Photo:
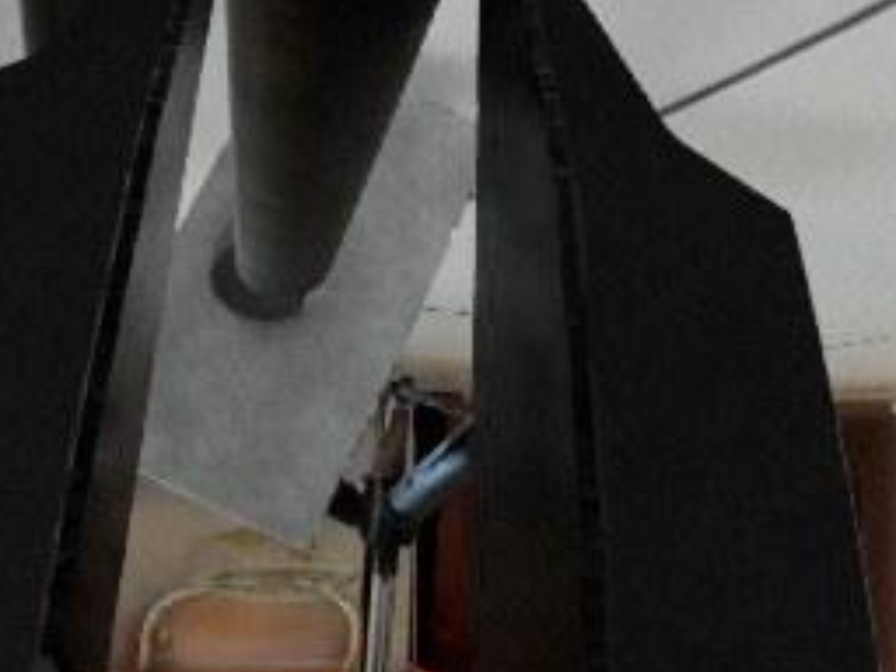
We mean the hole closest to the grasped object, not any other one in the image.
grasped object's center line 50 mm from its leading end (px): [294, 188]
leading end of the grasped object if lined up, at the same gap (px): [268, 262]
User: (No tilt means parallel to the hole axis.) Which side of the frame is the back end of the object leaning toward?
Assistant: Left
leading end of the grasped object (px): [284, 253]
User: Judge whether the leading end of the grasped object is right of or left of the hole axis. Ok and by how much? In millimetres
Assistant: right, 2.8 mm
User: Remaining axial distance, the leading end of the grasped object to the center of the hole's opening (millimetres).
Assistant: Hard to tell when looking along the axis: roughly 0 to 18 mm. A side view would help.
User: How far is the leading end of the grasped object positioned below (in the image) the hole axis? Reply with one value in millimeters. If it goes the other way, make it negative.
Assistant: -1.9
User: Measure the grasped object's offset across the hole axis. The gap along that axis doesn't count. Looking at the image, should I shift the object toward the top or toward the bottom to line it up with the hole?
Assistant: Shift it toward the bottom of the image.
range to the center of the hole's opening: 20.4 cm
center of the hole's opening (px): [267, 265]
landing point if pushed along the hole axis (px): [282, 256]
